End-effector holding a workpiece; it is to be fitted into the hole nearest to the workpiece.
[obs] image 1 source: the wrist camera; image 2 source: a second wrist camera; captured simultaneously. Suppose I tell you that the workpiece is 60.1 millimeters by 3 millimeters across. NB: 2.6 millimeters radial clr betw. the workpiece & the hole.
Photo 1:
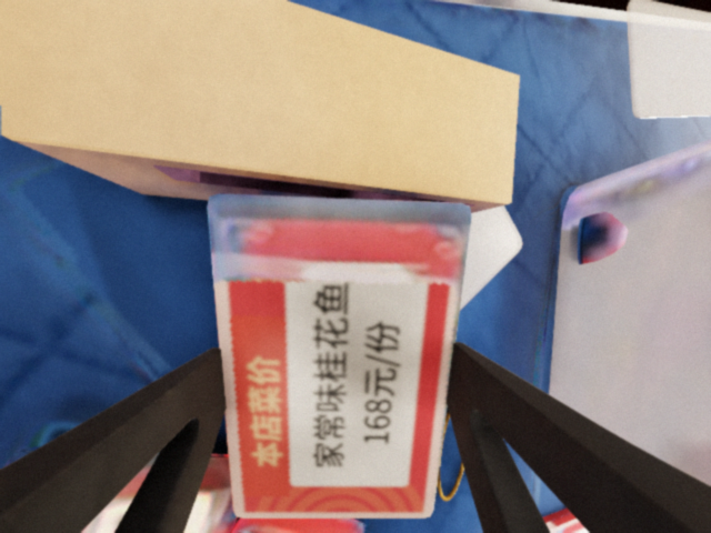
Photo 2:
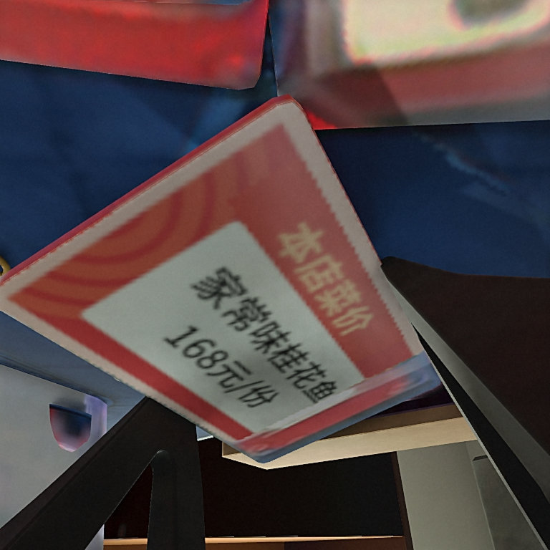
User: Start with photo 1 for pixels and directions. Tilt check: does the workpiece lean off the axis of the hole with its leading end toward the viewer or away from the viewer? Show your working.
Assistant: If it were straight, the workpiece would be seen about 76° from end-on
It's seen about 85° from end-on
Its rear end leans 85 - 76 = 9° away from the viewer, so its leading end points toward the viewer
Answer: Toward
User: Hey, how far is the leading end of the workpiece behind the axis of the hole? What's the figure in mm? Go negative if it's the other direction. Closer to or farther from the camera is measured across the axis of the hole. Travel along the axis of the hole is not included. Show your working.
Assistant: Photo 1: leading end at (342, 198), hole at (340, 193)
Photo 2: leading end at (347, 422), hole at (345, 407)
Let g be the gap along the axis, d the offset away from photo 1's camera, and s the offset to the right in photo 1
s ≈ 0.5 mm
In photo 1 it looks 1.0 mm out along the axis: 0.96 g + 0.27 d = 1.0
In photo 2 it looks -2.8 mm out along the axis: 0.37 g + 0.78 d + 0.5 s = -2.8
Solving: g = 2.5 mm, d = -5.1 mm
Answer: -5.1
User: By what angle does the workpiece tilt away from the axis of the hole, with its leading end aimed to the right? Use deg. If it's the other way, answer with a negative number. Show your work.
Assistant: Leading end at (342, 198)
50 mm back along its center line: (337, 389)
If it were straight, that would be at (333, 411)
The difference has a component of 3.2 px to the right
At about 3.95 px/mm, that's 3.2 / 3.95 = 0.8 mm
Its rear end leans asin(0.8 / 50) = 1° that way, so its leading end points to the left
Answer: -1
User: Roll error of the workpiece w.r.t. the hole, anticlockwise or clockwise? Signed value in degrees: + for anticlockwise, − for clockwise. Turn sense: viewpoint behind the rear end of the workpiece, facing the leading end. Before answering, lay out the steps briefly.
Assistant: Across its leading end, its midline runs from (212, 193) to (467, 203)
Matched to the hole, that would run from (196, 189) to (451, 205)
So it's rolled about 14° anticlockwise
Answer: +14
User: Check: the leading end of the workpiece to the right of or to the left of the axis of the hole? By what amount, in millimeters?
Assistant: 0.5 mm right
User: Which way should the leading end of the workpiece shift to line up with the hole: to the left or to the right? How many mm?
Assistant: 0.5 mm left
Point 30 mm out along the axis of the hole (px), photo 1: (335, 312)
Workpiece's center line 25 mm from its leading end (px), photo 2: (311, 387)
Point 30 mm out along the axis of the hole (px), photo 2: (309, 378)
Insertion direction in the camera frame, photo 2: [0.44, 0.48, 0.76]
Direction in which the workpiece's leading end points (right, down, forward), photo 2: [0.48, 0.59, 0.65]
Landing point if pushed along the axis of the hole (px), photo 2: (349, 423)
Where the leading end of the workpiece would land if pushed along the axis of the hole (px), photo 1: (342, 187)
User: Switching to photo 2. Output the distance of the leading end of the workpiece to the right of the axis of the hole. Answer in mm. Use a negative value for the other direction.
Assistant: +0.8
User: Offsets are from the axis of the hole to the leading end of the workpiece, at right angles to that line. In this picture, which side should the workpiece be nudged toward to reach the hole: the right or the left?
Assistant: It should be nudged toward the left.
